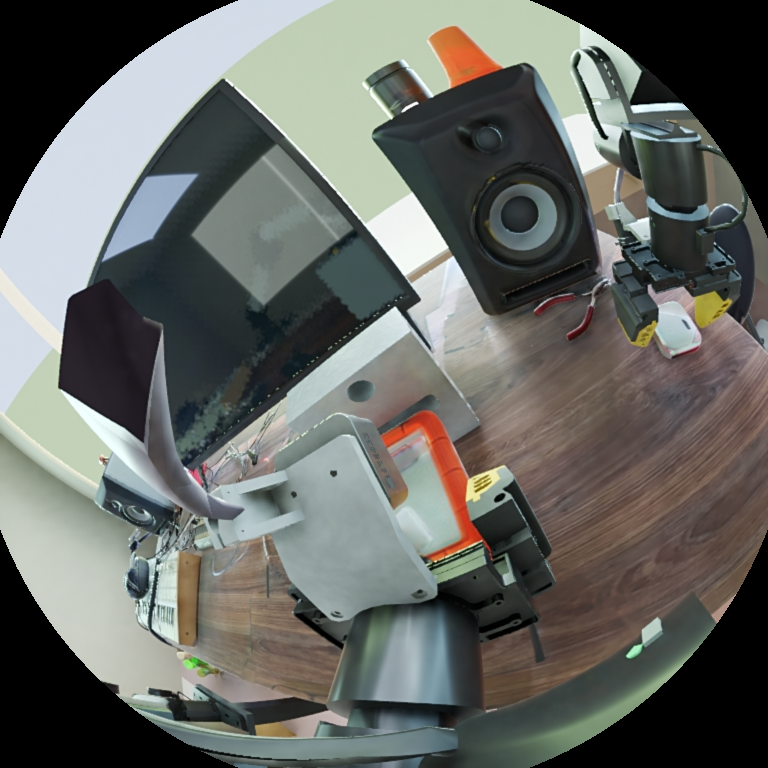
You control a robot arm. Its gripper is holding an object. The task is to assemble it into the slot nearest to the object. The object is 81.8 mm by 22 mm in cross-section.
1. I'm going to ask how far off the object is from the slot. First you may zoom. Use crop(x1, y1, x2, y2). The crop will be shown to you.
crop(270, 340, 500, 570)
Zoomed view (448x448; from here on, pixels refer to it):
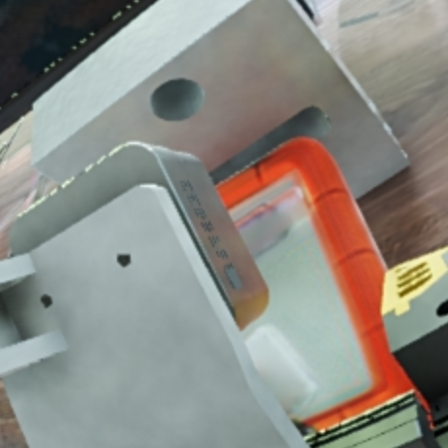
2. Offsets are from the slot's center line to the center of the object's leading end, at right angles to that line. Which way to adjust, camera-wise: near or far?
Far.
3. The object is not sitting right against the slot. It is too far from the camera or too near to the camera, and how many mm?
Too near to the camera, by 6 mm.
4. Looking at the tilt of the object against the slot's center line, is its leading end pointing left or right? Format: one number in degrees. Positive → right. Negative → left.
0
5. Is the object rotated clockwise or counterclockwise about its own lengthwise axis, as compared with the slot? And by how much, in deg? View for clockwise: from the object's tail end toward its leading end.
Clockwise, 1 degree
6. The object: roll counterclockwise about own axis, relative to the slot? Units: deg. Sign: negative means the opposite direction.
-1
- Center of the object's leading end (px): [241, 183]
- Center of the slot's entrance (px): [252, 163]
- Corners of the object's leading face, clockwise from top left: [169, 211], [295, 132], [315, 153], [194, 227]
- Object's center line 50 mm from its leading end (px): [273, 278]
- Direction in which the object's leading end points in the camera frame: [-0.22, -0.63, 0.75]
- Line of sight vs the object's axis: 52 degrees
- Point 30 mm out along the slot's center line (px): [270, 213]
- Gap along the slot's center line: 14 mm
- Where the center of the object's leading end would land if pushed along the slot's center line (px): [234, 160]
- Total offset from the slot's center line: 10 mm
